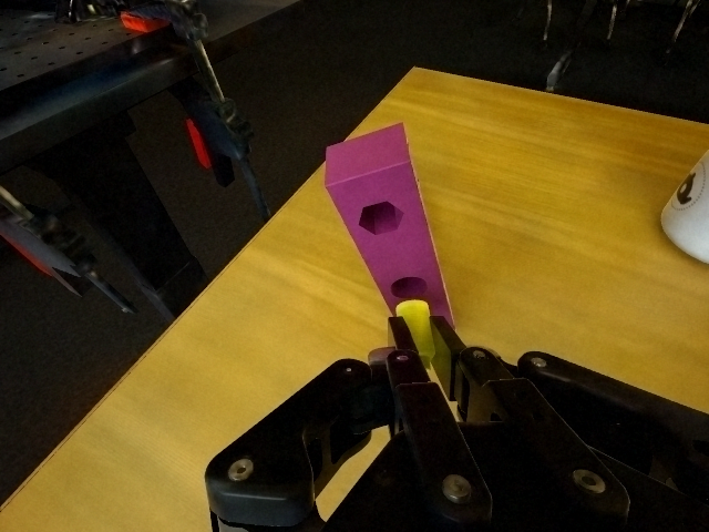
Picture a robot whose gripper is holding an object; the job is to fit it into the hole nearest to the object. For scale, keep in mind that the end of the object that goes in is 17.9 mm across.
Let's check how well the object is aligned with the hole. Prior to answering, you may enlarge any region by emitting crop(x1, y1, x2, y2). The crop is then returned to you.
crop(330, 260, 450, 380)
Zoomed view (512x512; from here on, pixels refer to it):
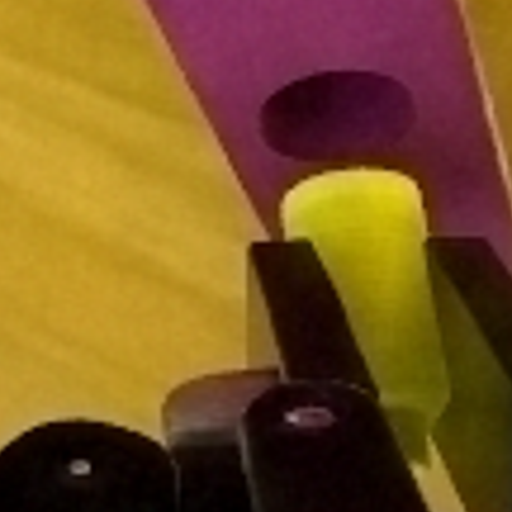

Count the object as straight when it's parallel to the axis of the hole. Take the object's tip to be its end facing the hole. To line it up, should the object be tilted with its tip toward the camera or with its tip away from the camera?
Tilt it 6° with its tip away from the camera.

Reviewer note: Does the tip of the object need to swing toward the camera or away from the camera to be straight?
The tip needs to swing 6° away from the camera.

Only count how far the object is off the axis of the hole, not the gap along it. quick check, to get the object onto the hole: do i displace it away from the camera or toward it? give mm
toward the camera, 1.6 mm

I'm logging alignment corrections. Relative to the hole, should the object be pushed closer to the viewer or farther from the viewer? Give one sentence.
It should be pushed closer to the viewer.

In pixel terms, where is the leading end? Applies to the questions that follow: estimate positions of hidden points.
(350, 199)

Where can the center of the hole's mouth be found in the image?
(336, 118)

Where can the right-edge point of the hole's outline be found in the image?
(417, 107)

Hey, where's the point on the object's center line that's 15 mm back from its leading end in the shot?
(366, 321)

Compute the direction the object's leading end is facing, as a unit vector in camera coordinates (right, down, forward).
[-0.03, -0.84, 0.54]

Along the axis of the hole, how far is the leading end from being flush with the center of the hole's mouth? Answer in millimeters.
10.4 mm

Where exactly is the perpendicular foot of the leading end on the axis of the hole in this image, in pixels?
(347, 192)

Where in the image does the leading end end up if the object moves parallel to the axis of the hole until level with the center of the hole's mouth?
(339, 125)
